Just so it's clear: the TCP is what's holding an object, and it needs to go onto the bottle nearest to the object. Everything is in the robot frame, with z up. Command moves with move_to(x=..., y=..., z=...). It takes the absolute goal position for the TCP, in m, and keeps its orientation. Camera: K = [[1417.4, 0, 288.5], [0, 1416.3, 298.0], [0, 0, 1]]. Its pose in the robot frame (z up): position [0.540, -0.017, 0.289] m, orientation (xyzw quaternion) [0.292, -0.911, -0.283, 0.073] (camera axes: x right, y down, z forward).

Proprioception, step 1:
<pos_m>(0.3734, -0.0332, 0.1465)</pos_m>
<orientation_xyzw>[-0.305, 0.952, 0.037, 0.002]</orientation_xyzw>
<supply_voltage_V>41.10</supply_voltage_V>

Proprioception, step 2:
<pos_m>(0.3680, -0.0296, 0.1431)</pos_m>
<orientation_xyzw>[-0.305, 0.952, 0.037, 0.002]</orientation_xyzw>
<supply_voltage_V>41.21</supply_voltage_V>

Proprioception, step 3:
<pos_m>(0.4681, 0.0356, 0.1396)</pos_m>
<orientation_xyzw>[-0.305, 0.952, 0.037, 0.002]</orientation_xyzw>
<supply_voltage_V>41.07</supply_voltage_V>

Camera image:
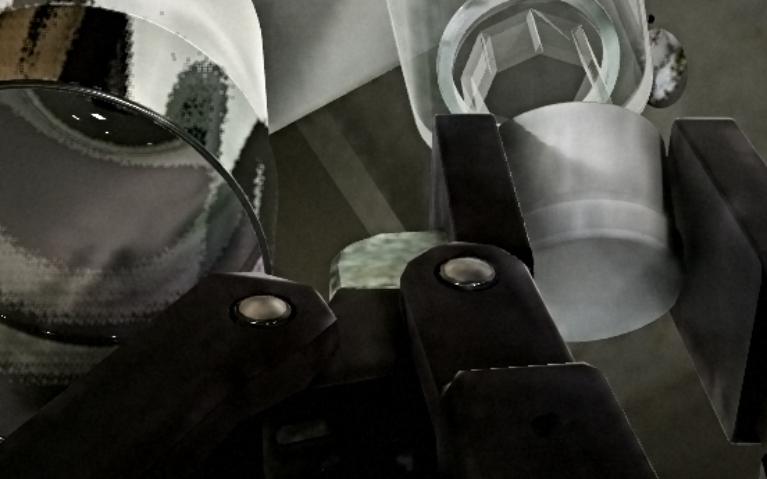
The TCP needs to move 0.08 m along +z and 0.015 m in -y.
move_to(x=0.4681, y=0.0206, z=0.2196)

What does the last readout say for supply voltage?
41.07 V
